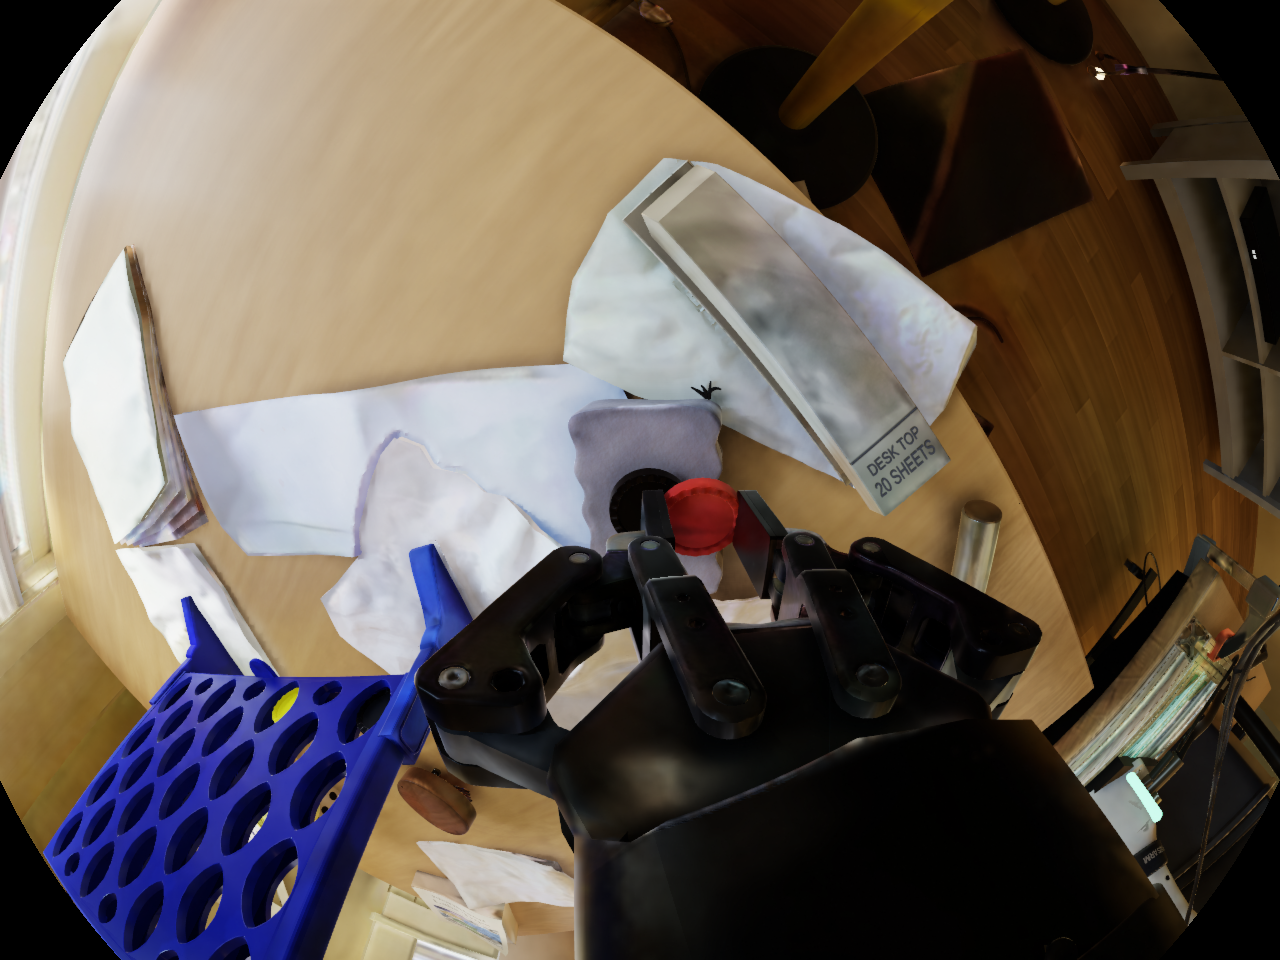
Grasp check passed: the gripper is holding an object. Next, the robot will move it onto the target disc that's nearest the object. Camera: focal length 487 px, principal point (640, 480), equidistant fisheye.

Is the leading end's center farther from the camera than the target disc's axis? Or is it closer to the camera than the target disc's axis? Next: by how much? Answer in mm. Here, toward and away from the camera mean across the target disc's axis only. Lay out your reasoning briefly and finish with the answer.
Leading end at (699, 513), target disc at (651, 513)
Gap along the axis ≈ 5.2 mm
Pushed straight on, it lands at (698, 506)
Its miss has a component of 4.9 px closer to the camera
Scale that way ≈ 2.41 px/mm
Offset = 4.9 / 2.41 = 2.0 mm
So: 2.0 mm closer
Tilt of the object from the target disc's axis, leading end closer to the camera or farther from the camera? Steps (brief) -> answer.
Leading end at (699, 513)
10 mm back along its center line: (703, 530)
If it were straight, that would be at (701, 526)
The difference has a component of 4.6 px farther from the camera
At about 2.55 px/mm, that's 4.6 / 2.55 = 1.8 mm
Its rear end leans asin(1.8 / 10) = 10° that way, so its leading end points closer to the camera
So: Closer
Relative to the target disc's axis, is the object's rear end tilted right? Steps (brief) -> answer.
Leading end at (699, 513)
10 mm back along its center line: (703, 530)
If it were straight, that would be at (701, 526)
The difference has a component of 2.7 px right
At about 2.91 px/mm, that's 2.7 / 2.91 = 0.9 mm
Its rear end leans asin(0.9 / 10) = 5° that way, so its leading end points left
So: Yes
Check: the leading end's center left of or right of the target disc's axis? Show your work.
Leading end at (699, 513), target disc at (651, 513)
Gap along the axis ≈ 5.2 mm
Pushed straight on, it lands at (698, 506)
Its miss has a component of 47.4 px right
Scale that way ≈ 2.7 px/mm
Offset = 47.4 / 2.7 = 17.6 mm
So: Right
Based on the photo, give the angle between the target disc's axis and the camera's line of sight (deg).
27
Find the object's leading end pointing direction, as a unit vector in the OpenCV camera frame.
[-0.06, -0.55, 0.83]
